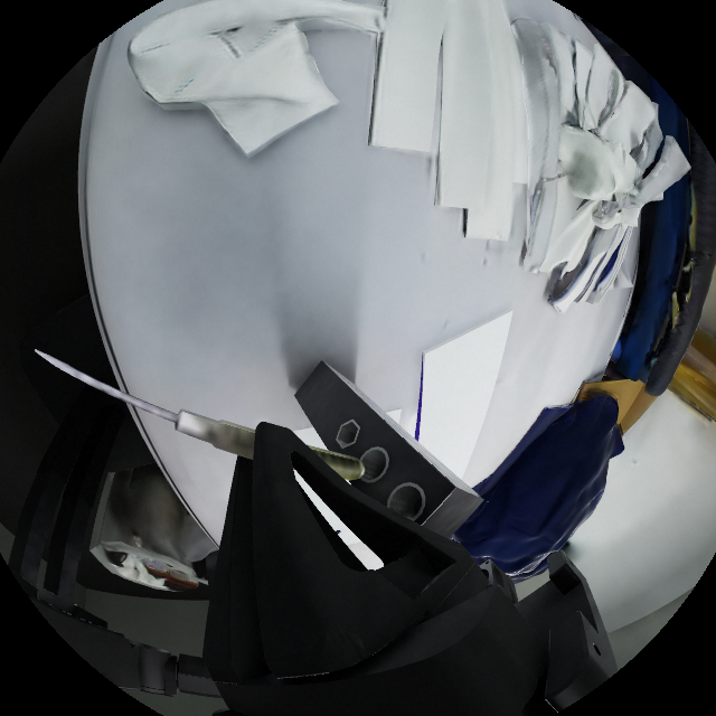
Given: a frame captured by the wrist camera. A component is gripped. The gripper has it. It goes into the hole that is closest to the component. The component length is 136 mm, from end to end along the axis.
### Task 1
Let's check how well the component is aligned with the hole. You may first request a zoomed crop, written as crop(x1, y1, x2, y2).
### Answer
crop(300, 430, 420, 550)
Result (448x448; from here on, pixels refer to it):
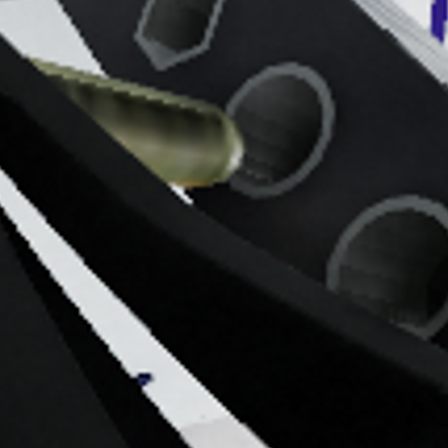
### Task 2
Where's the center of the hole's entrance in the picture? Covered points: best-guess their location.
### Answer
[272, 129]
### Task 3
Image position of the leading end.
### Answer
[222, 149]
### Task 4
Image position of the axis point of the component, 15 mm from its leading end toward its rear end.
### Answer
[143, 134]
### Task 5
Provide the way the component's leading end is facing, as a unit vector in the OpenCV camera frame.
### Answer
[0.63, 0.41, 0.66]
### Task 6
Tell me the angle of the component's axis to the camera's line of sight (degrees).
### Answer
39.5°
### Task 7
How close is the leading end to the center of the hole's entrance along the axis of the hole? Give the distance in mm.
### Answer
1.1 mm
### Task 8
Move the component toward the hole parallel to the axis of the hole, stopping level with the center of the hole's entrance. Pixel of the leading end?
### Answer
[227, 152]
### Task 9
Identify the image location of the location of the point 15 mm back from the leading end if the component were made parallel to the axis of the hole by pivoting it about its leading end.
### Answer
[143, 116]
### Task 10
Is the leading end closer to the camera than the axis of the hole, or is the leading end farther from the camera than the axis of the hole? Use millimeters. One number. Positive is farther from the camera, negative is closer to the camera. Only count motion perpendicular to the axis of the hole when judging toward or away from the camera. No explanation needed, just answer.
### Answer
+5.5
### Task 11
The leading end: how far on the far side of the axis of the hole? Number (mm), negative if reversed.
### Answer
+5.5
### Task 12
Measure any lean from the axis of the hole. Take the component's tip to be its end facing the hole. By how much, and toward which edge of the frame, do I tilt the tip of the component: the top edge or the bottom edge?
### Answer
7.4° toward the bottom edge
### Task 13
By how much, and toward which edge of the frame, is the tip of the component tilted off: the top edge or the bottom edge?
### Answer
7.4° toward the top edge
